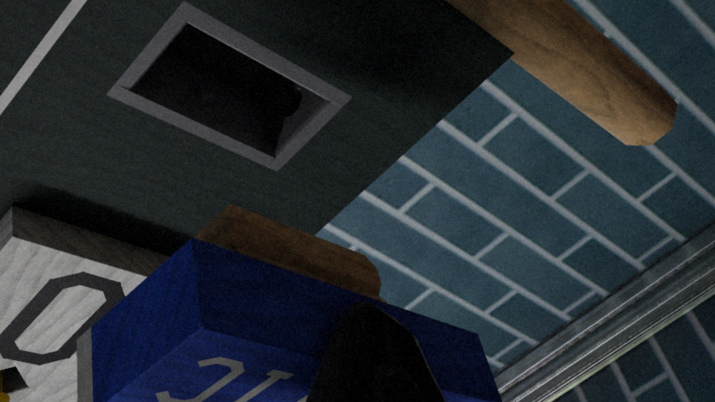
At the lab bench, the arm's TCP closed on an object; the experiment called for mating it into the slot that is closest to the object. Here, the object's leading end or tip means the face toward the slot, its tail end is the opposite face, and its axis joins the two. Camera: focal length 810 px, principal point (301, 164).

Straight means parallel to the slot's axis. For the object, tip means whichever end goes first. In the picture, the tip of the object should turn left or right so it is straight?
left

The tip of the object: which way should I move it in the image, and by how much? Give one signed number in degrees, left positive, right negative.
5°

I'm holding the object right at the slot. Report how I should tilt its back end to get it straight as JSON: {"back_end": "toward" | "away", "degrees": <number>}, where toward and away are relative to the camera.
{"back_end": "toward", "degrees": 3}

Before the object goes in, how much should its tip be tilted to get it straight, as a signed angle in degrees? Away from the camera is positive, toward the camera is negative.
+3°

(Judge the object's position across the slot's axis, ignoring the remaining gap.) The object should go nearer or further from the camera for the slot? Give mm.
Nearer, 12 mm.
